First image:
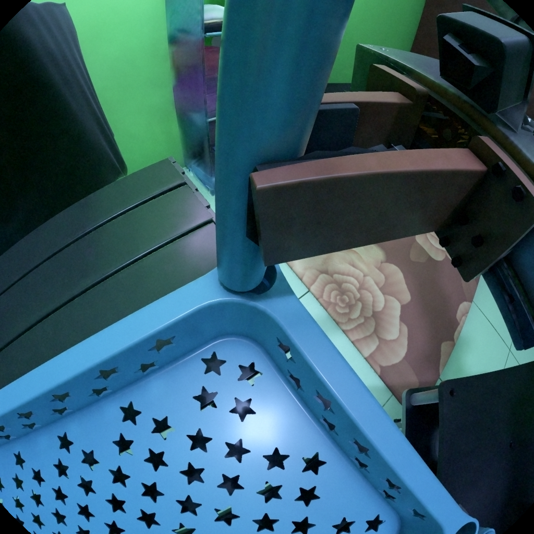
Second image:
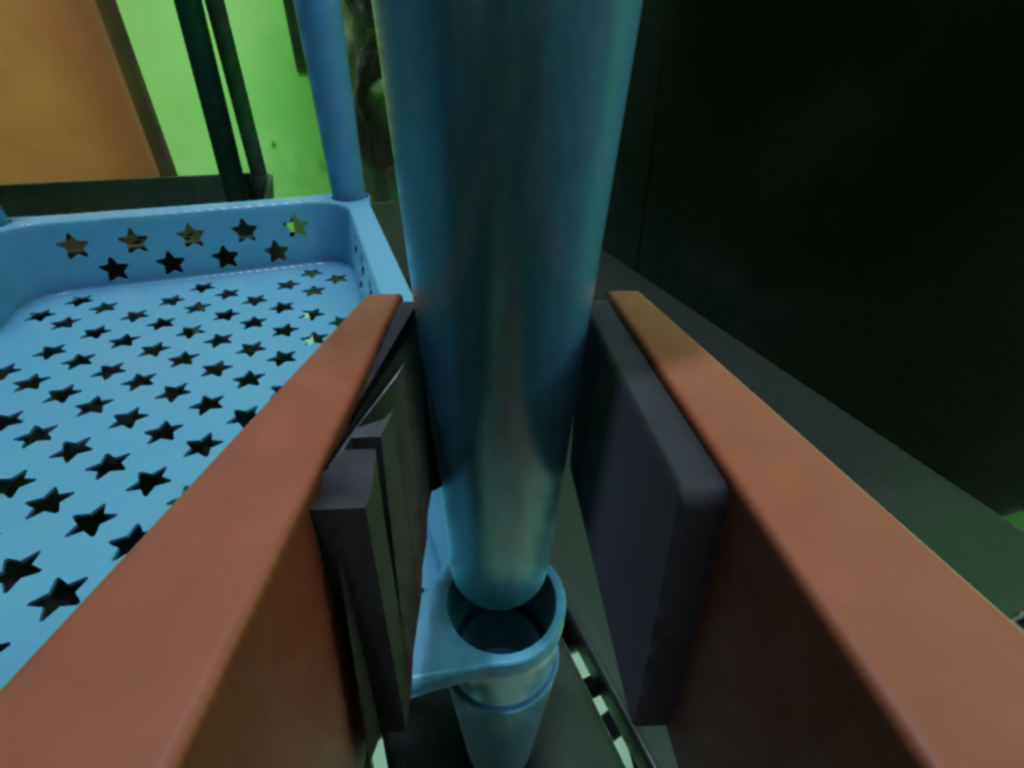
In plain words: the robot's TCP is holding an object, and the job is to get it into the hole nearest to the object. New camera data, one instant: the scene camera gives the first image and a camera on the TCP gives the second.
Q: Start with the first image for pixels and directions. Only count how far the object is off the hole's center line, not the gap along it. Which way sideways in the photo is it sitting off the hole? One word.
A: left

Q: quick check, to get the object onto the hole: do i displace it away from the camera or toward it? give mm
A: away from the camera, 1.6 mm

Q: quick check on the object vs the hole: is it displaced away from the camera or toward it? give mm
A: toward the camera, 1.6 mm

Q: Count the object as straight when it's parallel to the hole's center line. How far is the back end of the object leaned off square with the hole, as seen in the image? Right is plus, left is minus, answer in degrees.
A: 4°

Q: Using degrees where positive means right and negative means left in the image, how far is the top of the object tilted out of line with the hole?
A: 4°

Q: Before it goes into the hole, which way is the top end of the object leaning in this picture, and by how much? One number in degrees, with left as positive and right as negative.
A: -4°
